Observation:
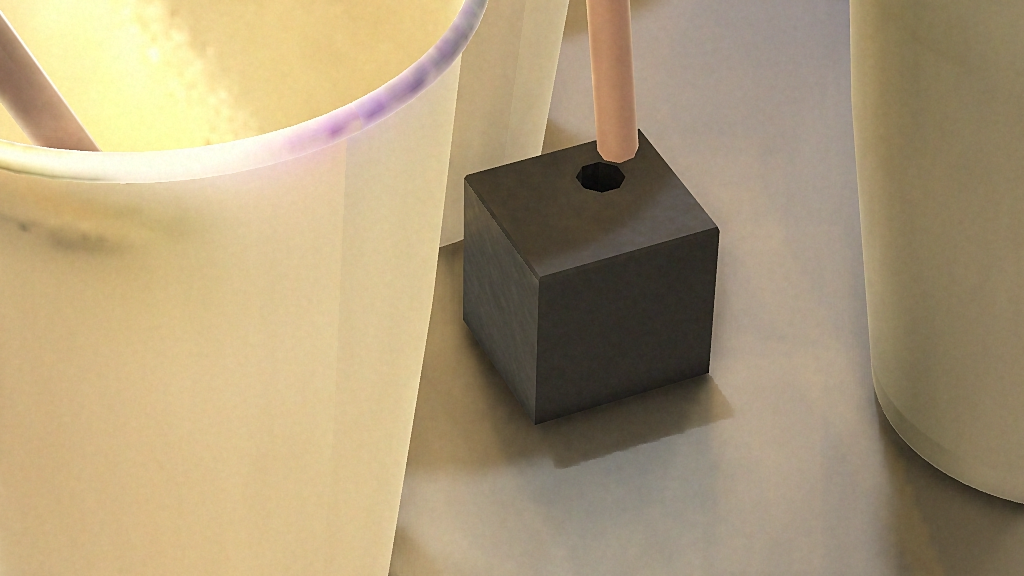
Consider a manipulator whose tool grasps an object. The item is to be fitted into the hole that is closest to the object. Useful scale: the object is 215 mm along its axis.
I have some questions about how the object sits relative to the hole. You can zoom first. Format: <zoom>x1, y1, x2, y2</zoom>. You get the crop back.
<zoom>420, 0, 780, 360</zoom>
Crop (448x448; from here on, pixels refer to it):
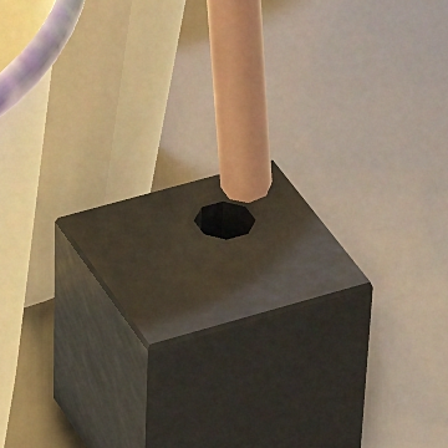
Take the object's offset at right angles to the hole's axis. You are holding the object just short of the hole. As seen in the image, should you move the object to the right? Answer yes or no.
No
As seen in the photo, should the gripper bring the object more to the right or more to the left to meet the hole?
It should bring it more to the left.
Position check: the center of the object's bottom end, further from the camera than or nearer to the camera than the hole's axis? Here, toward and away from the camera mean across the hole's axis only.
nearer
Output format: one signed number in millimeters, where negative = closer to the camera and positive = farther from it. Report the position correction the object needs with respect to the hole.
6.4
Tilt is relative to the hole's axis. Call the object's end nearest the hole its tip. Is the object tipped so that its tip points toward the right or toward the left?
Its tip points toward the right.
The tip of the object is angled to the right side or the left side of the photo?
It is angled to the right side.
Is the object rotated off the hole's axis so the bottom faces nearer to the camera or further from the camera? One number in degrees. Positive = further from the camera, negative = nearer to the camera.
+8
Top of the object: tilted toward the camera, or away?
Toward
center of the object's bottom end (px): [246, 186]
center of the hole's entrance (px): [224, 220]
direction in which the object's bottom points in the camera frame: [0.07, 0.67, 0.74]
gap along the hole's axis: 0.0100 m
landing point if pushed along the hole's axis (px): [243, 256]
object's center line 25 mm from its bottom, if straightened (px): [255, 2]
